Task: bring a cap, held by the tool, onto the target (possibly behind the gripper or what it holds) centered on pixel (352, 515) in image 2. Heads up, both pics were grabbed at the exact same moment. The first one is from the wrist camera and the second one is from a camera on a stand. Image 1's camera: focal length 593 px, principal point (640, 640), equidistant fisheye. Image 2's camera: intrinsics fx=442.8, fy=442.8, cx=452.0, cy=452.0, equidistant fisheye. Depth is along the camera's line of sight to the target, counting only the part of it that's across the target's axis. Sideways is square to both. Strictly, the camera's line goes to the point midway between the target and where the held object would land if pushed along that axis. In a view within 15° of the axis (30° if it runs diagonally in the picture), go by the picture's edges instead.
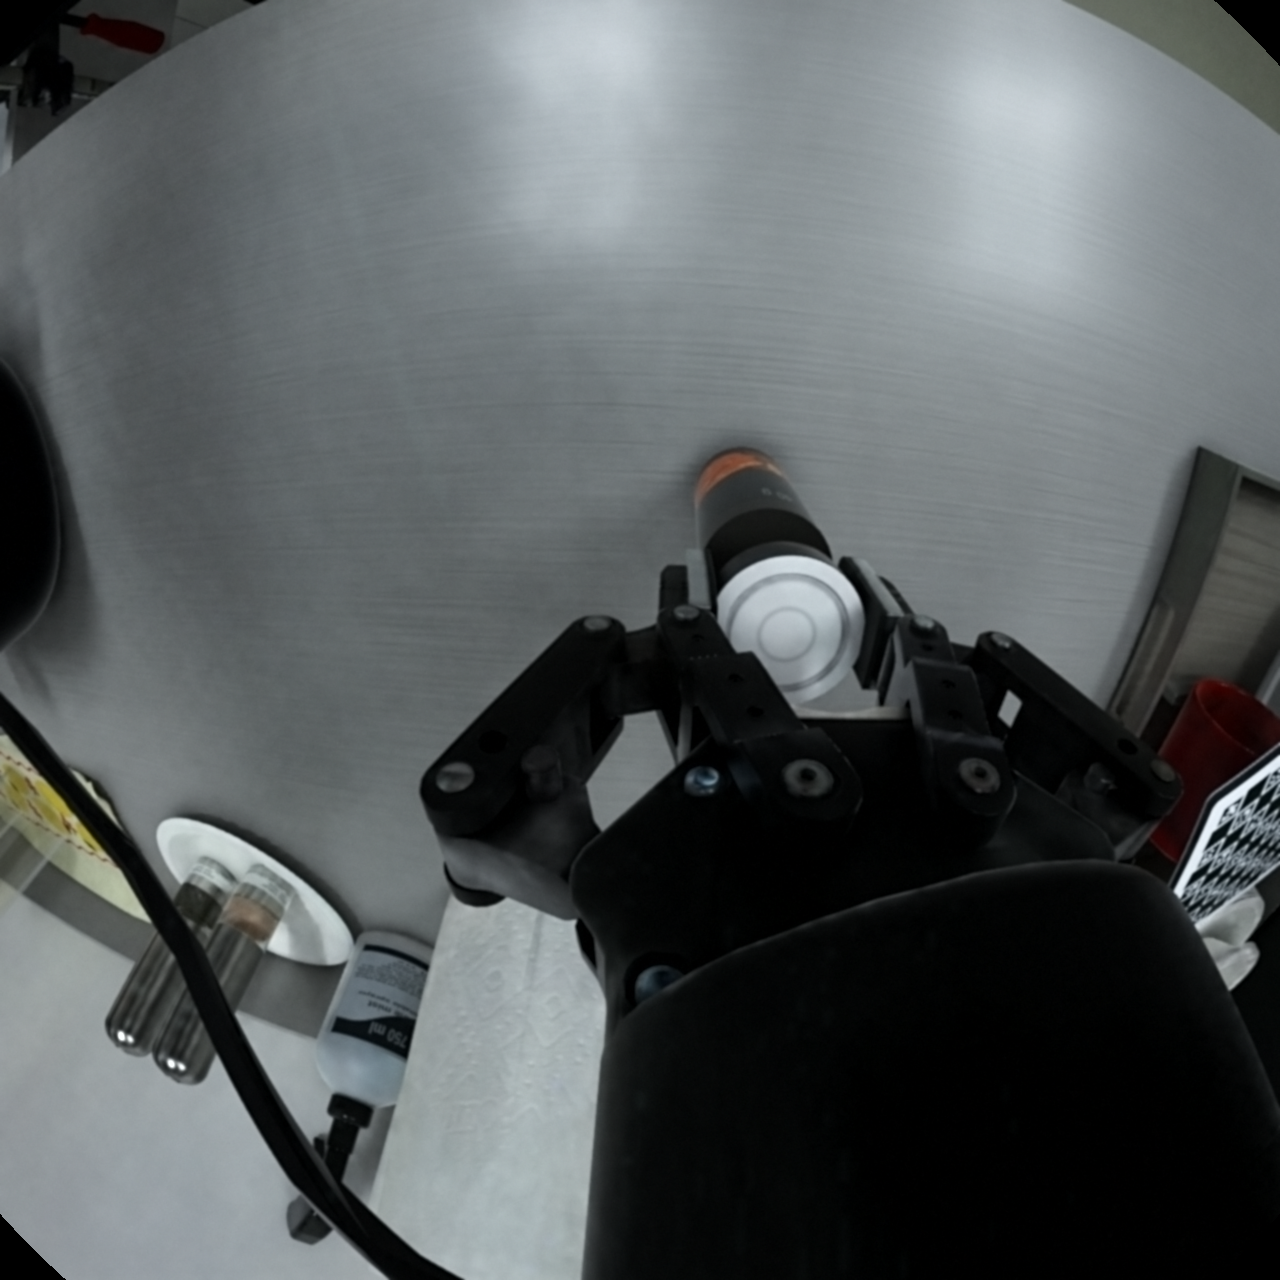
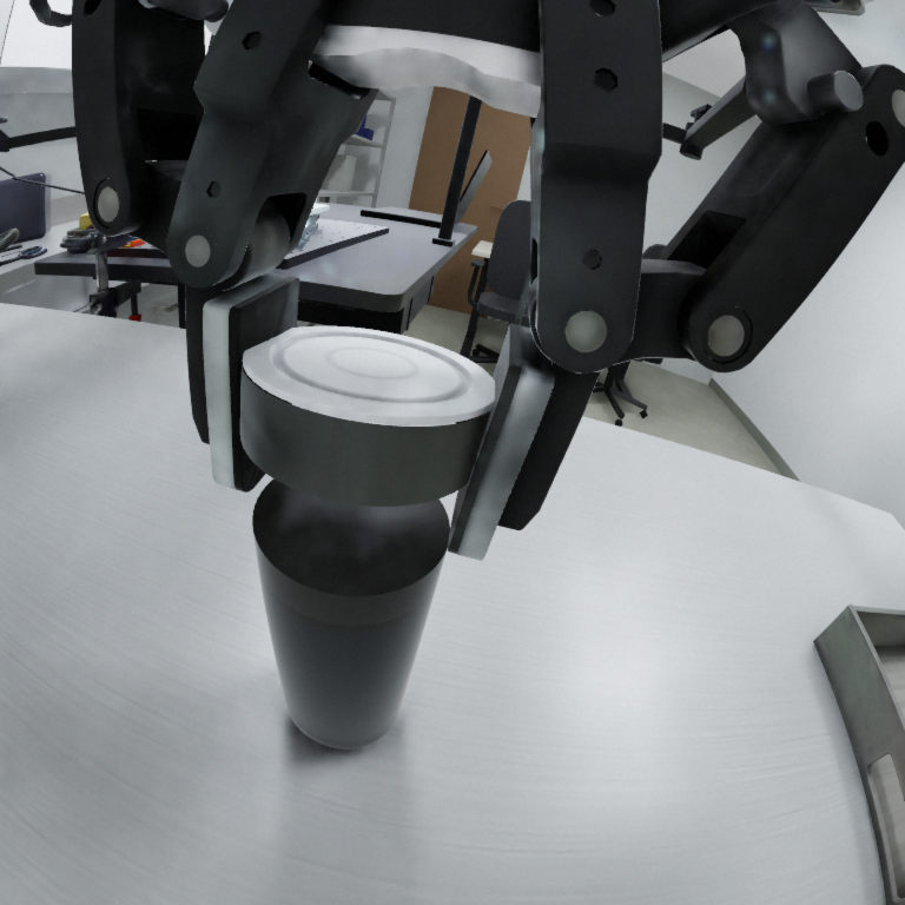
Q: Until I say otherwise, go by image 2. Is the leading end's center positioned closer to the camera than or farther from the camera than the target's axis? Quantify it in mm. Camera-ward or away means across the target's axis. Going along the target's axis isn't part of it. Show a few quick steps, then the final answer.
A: Image 2: leading end at (361, 433), target at (352, 515)
Image 1: leading end at (778, 615), target at (766, 573)
Let g be the gap along the axis, d the offset away from image 2's camera, and s the offset to the right in image 2
s ≈ 0.3 mm
In image 2 it looks 13.8 mm out along the axis: 0.73 g + 0.68 d = 13.8
In image 1 it looks 11.5 mm out along the axis: 0.43 g - 0.89 d + 0.12 s = 11.5
Solving: g = 21.3 mm, d = -2.6 mm
=> Closer, 2.6 mm
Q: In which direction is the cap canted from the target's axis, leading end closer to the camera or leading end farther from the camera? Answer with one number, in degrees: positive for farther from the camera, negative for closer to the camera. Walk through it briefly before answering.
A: Leading end at (361, 433)
10 mm back along its center line: (370, 377)
If it were straight, that would be at (367, 379)
The difference has a component of 2.5 px farther from the camera
At about 2.72 px/mm, that's 2.5 / 2.72 = 0.9 mm
Its tail end leans asin(0.9 / 10) = 5° that way, so its leading end points closer to the camera
=> -5
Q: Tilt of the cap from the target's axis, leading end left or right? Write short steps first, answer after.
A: Leading end at (361, 433)
10 mm back along its center line: (370, 377)
If it were straight, that would be at (367, 379)
The difference has a component of 2.1 px right
At about 6.3 px/mm, that's 2.1 / 6.3 = 0.3 mm
Its tail end leans asin(0.3 / 10) = 2° that way, so its leading end points left
=> Left
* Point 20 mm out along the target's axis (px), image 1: (776, 604)
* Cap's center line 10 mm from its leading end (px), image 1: (785, 630)
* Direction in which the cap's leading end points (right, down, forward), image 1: [0.05, -0.42, 0.90]
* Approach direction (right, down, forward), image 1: [0.07, -0.51, 0.86]
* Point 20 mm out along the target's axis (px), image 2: (359, 431)
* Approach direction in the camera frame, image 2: [-0.20, 0.82, 0.54]
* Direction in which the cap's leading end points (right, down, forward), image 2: [-0.22, 0.86, 0.46]
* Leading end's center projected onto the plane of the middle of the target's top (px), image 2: (353, 524)
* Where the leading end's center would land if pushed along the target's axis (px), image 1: (769, 581)
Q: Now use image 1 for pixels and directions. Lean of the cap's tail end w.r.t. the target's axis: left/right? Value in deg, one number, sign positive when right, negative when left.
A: +3
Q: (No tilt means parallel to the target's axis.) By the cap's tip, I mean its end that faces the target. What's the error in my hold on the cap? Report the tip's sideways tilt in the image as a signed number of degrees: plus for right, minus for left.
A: -3°
